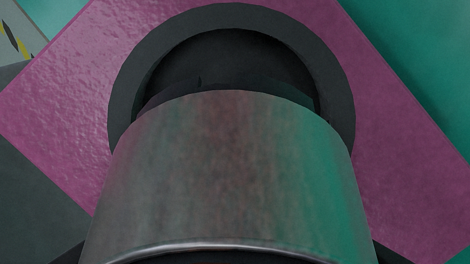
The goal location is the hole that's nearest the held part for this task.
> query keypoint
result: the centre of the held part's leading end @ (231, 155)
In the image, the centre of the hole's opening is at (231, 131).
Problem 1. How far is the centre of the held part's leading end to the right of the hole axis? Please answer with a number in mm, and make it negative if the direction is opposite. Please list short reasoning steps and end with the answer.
Leading end at (231, 155), hole at (231, 131)
Gap along the axis ≈ 17.0 mm
Pushed straight in, it lands at (231, 133)
Its miss has a component of 0.3 px to the left
Scale that way ≈ 4.15 px/mm
Offset = 0.3 / 4.15 = 0.1 mm
Answer: -0.1
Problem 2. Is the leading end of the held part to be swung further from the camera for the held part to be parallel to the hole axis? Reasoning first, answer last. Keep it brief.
If it were straight, the held part would be seen about 18° from end-on
It's seen about 46° from end-on
Its rear end leans 46 - 18 = 28° further from the camera, so its leading end points nearer to the camera
Answer: Yes
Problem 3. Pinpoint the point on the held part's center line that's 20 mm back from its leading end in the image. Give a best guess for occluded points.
(229, 242)
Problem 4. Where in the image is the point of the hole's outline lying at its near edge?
(229, 27)
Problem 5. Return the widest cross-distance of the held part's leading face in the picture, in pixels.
205 px
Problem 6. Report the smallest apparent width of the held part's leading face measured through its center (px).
143 px
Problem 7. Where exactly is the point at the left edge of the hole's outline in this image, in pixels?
(130, 134)
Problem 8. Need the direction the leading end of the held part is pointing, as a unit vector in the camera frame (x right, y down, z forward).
[0.02, -0.68, 0.73]
